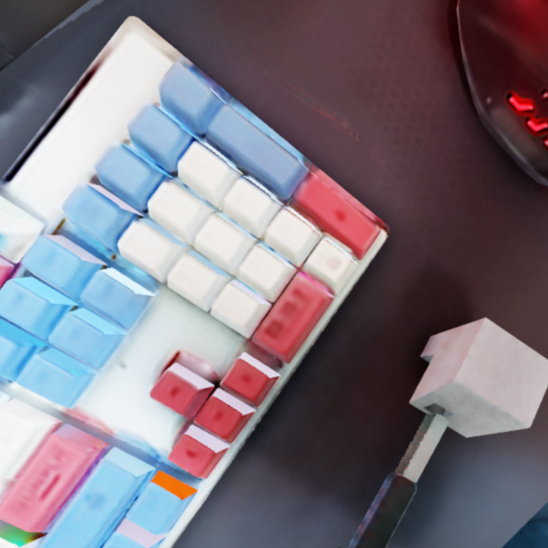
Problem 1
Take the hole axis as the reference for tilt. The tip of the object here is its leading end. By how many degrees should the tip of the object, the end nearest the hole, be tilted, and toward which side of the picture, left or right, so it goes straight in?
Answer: 2.0° to the left
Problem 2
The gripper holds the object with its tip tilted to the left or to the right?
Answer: The tip is tilted to the right.
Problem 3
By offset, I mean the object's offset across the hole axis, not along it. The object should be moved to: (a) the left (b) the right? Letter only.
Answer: a
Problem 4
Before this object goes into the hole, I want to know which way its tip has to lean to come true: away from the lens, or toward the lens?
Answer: Away from the lens
